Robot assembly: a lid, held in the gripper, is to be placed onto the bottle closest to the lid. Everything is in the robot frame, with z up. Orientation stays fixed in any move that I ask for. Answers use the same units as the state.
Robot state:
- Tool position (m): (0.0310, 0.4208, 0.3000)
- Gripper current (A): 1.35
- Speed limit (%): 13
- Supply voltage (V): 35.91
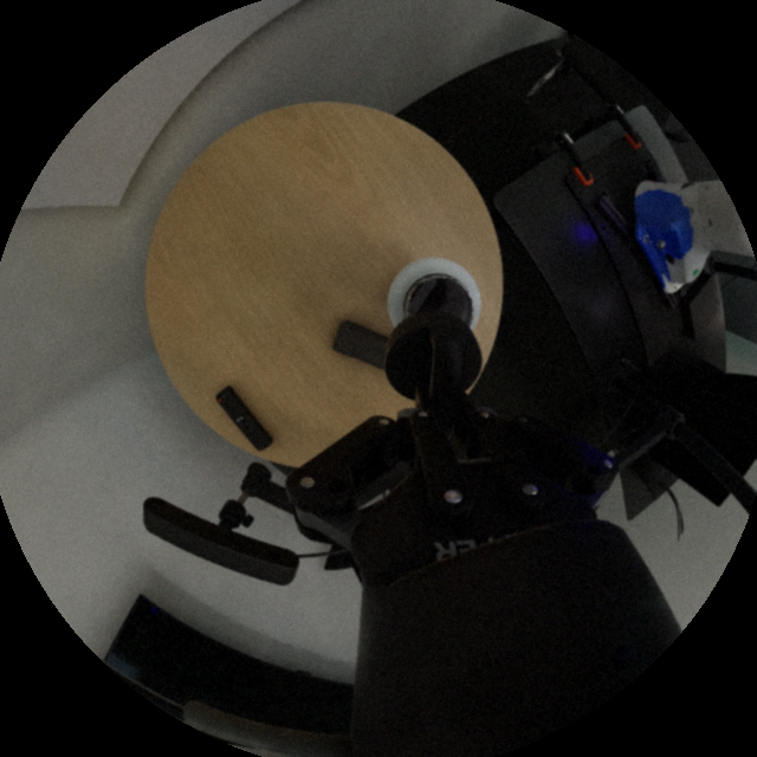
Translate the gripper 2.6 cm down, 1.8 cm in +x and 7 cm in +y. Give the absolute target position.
(0.0490, 0.4908, 0.2740)
